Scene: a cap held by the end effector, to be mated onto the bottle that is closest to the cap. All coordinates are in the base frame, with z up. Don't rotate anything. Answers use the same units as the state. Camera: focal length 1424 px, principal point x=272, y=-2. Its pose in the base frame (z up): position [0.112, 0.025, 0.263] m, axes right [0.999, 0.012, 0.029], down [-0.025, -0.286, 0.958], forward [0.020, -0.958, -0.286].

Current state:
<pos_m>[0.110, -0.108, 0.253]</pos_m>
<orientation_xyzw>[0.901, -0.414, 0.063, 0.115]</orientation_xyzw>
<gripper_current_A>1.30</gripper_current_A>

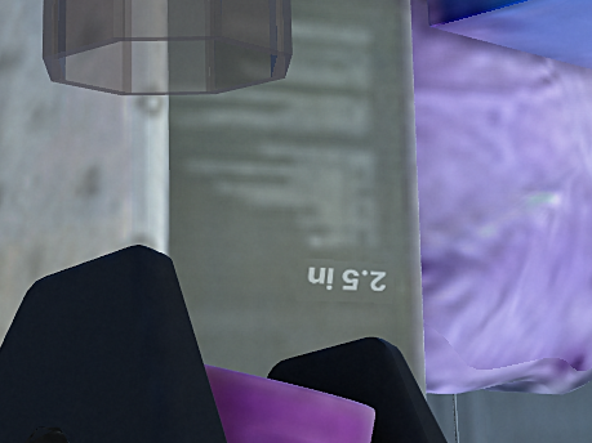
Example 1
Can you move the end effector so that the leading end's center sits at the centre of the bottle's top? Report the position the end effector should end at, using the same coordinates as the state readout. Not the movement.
[0.106, -0.108, 0.225]
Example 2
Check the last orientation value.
[0.901, -0.414, 0.063, 0.115]
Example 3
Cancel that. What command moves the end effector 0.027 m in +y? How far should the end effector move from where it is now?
[0.000, 0.027, 0.000]
